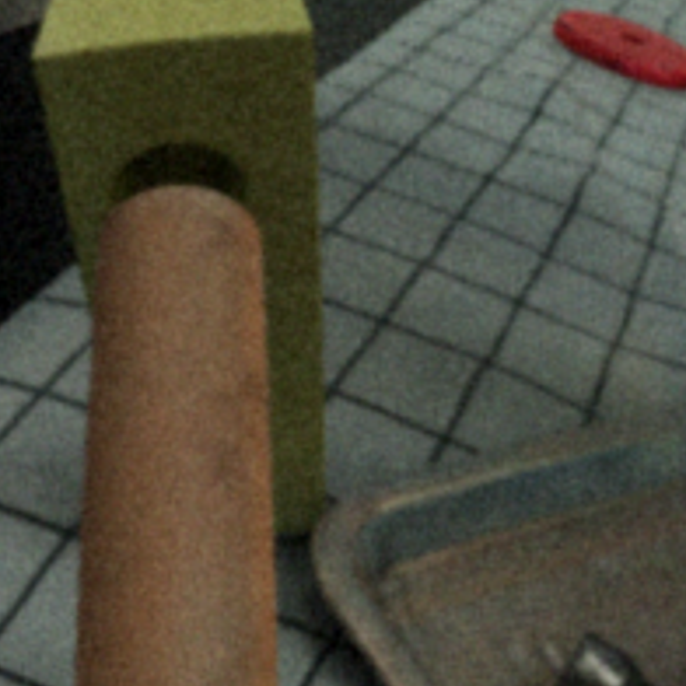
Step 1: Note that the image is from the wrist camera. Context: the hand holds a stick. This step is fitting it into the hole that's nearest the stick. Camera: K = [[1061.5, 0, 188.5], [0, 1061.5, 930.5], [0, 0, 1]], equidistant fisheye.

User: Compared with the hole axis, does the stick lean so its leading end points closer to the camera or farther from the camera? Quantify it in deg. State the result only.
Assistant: 13 degrees closer
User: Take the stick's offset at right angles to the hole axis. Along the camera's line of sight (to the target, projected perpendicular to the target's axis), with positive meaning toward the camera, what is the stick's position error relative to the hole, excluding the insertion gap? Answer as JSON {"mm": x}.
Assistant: {"mm": 9}
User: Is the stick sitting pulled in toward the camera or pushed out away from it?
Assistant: Pulled in toward the camera, 9 mm.
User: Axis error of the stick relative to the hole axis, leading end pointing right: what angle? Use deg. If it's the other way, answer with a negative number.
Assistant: 0
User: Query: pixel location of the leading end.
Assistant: x=179, y=239
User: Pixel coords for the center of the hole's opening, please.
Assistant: x=179, y=204
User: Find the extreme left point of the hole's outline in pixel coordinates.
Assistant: x=105, y=205
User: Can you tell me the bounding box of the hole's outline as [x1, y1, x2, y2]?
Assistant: [105, 142, 254, 262]
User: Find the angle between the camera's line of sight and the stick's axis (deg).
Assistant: 44
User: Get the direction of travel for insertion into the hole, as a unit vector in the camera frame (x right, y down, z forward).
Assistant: [0.00, -0.93, 0.37]
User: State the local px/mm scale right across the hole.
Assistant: 5.1
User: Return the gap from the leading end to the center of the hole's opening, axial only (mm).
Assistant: 29
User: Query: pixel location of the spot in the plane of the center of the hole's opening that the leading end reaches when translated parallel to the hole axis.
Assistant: x=180, y=166
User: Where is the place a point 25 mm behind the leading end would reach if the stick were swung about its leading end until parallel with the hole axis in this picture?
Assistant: x=179, y=318
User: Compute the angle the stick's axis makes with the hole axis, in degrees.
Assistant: 13
